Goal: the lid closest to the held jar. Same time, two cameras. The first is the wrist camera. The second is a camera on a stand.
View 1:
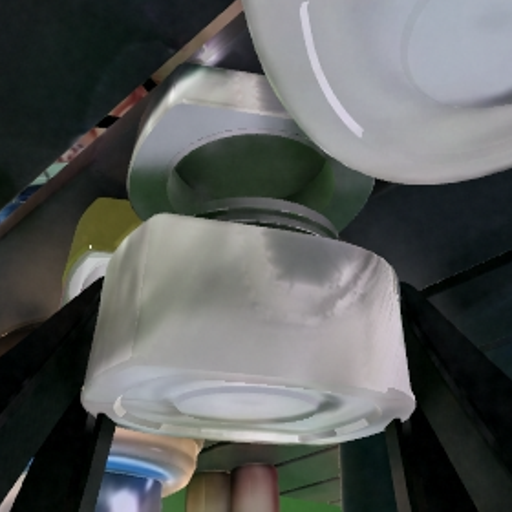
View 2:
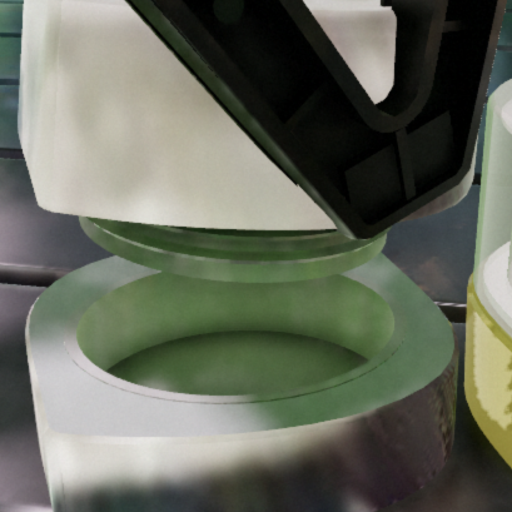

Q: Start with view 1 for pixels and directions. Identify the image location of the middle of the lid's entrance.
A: (251, 192)

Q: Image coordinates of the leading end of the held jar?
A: (252, 242)

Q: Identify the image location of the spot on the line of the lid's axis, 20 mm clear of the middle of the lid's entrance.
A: (255, 276)

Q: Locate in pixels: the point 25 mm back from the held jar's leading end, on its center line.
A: (247, 381)

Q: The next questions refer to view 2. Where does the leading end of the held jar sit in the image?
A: (233, 220)

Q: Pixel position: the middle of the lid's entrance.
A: (235, 318)

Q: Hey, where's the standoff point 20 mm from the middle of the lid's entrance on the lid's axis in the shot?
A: (229, 158)

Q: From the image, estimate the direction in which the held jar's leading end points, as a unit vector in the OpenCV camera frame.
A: [-0.08, 0.93, 0.35]

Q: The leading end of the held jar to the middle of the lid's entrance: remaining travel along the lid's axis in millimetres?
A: 13 mm

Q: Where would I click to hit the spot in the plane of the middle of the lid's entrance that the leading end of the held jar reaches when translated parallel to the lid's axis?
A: (237, 319)

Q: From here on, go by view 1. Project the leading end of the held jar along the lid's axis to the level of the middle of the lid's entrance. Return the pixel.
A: (250, 192)

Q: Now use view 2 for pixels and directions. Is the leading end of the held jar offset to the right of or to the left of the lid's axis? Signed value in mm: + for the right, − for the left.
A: 0

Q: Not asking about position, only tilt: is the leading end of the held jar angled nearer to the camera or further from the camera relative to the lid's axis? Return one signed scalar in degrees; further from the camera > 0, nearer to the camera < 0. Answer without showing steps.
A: 1

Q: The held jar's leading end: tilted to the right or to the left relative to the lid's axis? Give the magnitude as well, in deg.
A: left, 6 degrees

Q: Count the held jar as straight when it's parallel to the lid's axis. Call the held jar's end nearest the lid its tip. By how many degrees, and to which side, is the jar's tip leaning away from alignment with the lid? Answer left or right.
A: 6 degrees, left
